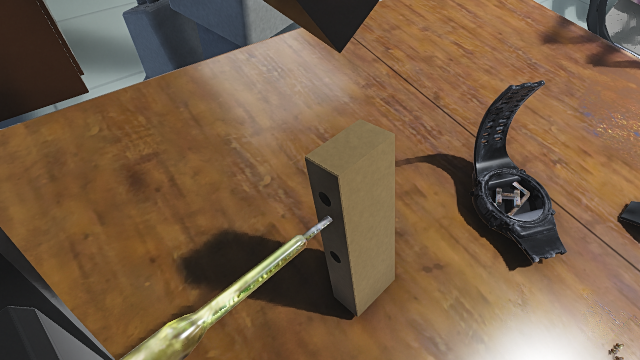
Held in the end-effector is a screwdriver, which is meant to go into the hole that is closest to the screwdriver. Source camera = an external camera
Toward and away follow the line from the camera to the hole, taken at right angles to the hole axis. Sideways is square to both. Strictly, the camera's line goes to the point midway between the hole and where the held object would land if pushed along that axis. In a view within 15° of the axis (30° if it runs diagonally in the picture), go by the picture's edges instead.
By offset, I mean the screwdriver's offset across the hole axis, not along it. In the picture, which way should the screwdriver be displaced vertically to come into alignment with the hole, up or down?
Up
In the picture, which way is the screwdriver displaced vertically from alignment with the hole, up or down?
Down
